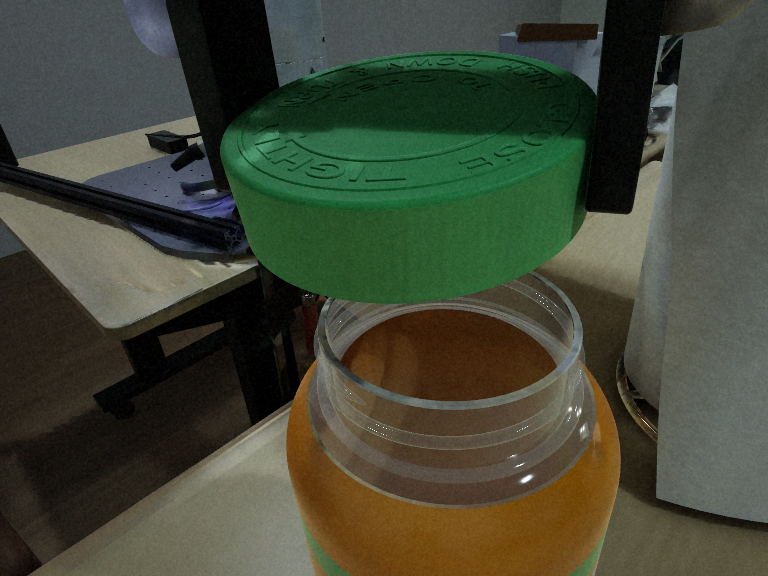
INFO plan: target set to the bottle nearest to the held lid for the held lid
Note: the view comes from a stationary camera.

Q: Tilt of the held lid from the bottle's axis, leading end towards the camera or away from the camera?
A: away

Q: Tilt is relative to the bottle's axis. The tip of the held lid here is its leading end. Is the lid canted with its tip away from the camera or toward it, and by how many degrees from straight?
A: Tip away from the camera, 8°

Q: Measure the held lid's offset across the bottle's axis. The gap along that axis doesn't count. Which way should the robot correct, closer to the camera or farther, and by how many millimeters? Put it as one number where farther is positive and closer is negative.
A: -2 mm

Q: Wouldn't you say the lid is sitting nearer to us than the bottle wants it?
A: No

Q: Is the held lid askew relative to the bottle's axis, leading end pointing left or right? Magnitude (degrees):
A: 3° right

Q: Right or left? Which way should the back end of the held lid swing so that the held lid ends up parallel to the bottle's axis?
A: right
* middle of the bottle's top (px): (445, 313)
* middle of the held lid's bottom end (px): (411, 192)
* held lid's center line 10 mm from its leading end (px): (406, 147)
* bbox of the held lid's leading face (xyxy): [246, 123, 588, 302]
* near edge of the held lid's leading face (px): (408, 303)
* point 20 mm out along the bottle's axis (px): (446, 238)
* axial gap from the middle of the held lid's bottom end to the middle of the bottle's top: 30 mm
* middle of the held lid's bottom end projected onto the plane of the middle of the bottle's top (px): (415, 308)
